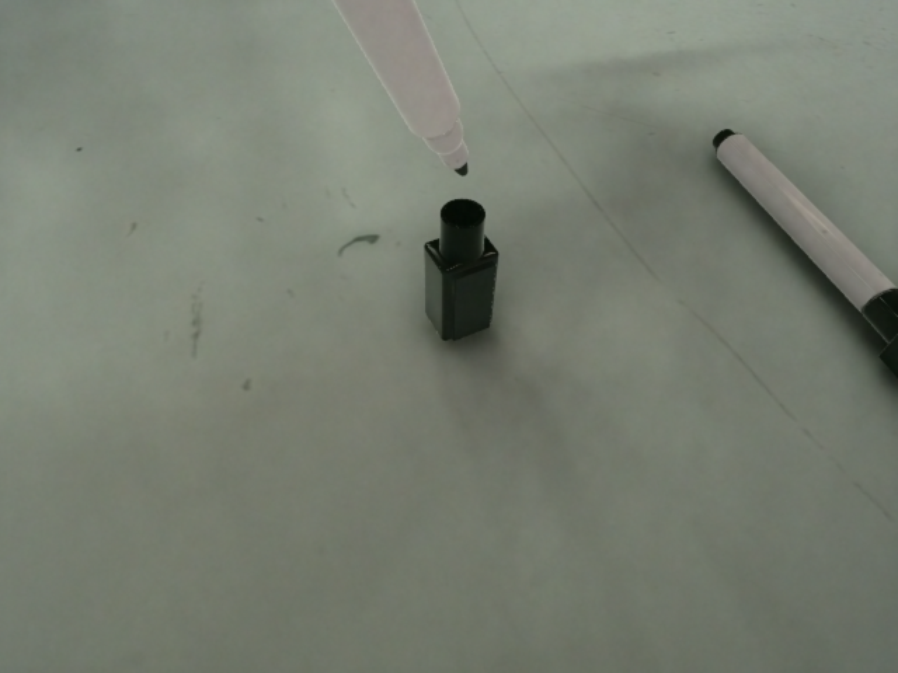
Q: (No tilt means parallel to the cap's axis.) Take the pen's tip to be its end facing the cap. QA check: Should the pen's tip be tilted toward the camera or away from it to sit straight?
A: The tip should be tilted 21.4° toward the camera.
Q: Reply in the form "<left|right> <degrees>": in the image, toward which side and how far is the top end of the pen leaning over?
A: left 17.0
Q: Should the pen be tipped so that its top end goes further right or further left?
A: right
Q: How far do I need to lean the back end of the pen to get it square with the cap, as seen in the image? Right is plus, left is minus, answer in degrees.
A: 17.0°
